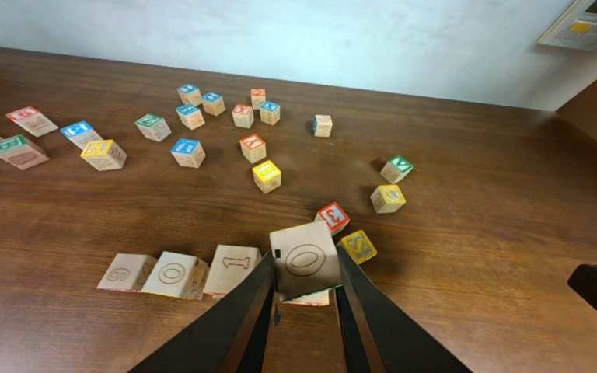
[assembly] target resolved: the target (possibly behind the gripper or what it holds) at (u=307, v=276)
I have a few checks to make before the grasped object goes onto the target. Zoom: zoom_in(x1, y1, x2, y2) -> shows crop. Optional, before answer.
zoom_in(250, 220, 360, 330)
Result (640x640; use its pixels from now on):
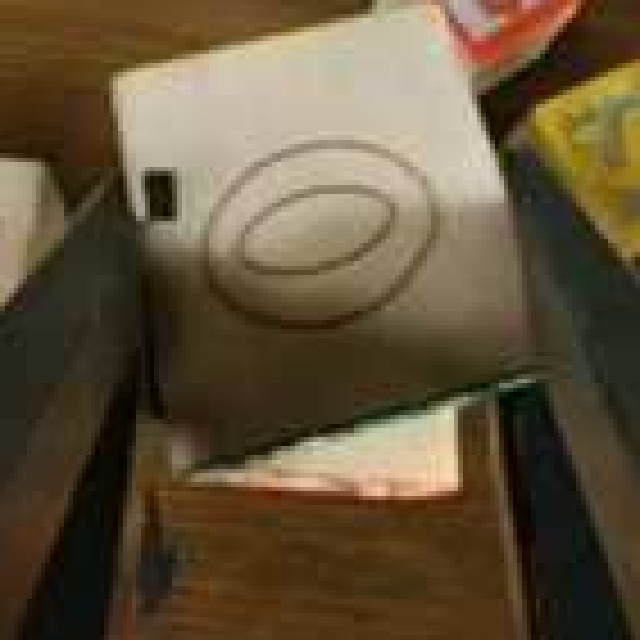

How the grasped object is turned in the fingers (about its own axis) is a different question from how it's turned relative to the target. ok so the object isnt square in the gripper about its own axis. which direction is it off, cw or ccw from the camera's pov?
ccw

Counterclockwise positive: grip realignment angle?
-15°
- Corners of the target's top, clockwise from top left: [221, 188], [449, 208], [459, 491], [195, 471]
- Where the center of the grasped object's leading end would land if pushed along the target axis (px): [296, 305]

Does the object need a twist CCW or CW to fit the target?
It needs a 17° twist CW.

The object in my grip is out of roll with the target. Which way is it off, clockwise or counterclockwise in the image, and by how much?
Counterclockwise, by 17°.
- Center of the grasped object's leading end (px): [315, 271]

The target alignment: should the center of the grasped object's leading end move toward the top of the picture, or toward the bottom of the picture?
Down

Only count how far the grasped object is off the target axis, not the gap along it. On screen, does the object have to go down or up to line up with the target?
Down
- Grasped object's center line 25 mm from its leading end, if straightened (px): [348, 209]

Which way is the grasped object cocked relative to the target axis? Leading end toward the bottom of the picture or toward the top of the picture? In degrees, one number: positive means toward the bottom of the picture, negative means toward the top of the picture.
-2

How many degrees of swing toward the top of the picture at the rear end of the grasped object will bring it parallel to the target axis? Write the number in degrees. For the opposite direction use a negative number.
2
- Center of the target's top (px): [332, 329]
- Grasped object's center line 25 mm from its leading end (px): [321, 219]
